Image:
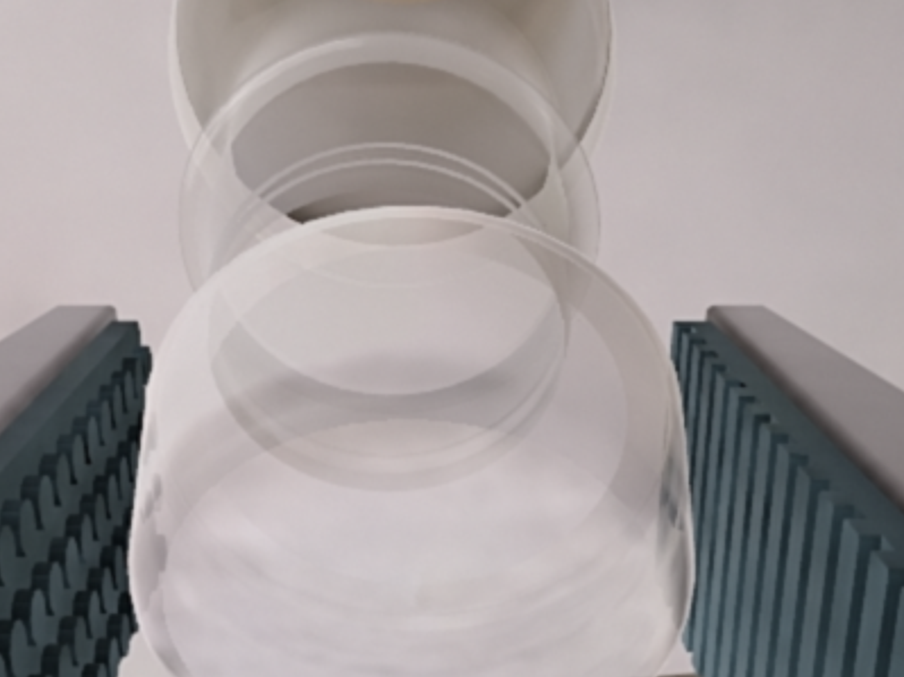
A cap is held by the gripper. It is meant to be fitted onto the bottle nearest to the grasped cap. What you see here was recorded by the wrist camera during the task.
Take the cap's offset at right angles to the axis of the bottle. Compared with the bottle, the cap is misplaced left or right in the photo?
Right

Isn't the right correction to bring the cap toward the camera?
No

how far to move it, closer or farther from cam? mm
farther, 3 mm
